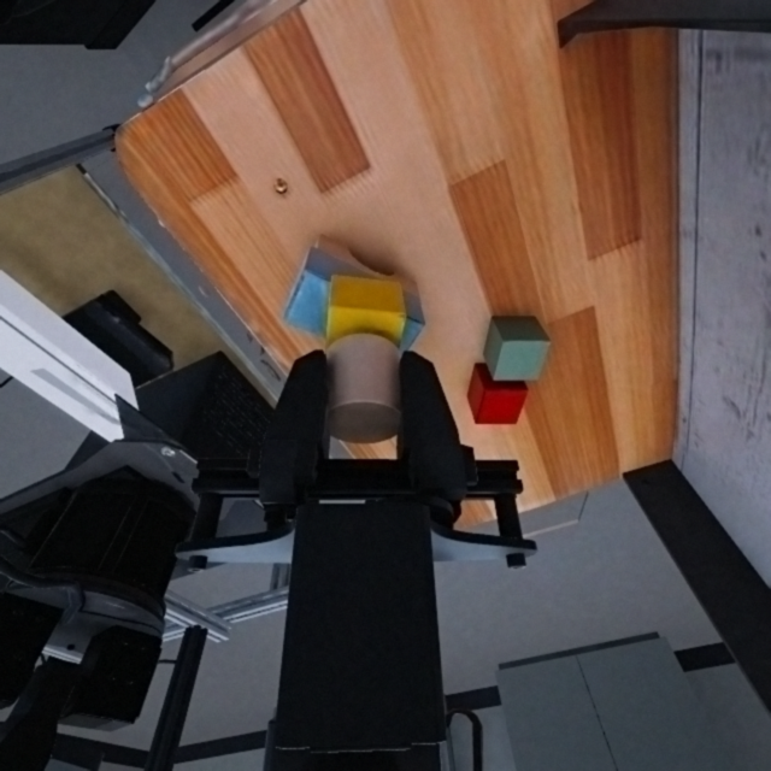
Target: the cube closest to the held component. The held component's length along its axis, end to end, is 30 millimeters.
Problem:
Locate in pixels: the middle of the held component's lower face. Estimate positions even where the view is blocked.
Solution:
(363, 357)
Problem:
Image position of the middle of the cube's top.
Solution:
(363, 342)
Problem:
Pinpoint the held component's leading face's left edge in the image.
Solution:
(325, 357)
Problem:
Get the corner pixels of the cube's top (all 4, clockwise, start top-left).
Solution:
(328, 306), (407, 315), (394, 374), (323, 368)
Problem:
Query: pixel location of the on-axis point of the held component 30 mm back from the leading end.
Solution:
(362, 423)
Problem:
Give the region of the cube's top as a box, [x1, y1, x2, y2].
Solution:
[323, 306, 407, 374]
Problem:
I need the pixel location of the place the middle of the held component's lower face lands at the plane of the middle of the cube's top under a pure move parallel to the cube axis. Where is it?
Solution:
(362, 349)
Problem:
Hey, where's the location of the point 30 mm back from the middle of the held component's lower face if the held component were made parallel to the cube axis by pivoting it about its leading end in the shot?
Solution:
(363, 410)
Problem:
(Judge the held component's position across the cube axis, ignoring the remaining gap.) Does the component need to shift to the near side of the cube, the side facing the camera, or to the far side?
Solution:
near
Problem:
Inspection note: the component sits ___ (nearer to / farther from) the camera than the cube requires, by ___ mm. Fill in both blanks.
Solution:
Farther from, 3.2 mm
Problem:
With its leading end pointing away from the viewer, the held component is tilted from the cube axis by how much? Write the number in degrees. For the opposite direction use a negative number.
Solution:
-14
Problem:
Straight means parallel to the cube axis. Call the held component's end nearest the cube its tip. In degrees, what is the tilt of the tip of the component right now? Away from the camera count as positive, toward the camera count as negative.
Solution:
-14°
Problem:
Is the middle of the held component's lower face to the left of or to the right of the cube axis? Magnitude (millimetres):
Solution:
left, 0.4 mm
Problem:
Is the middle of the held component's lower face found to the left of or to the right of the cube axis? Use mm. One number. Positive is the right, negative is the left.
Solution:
-0.4
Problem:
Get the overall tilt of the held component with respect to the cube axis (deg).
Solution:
14 degrees
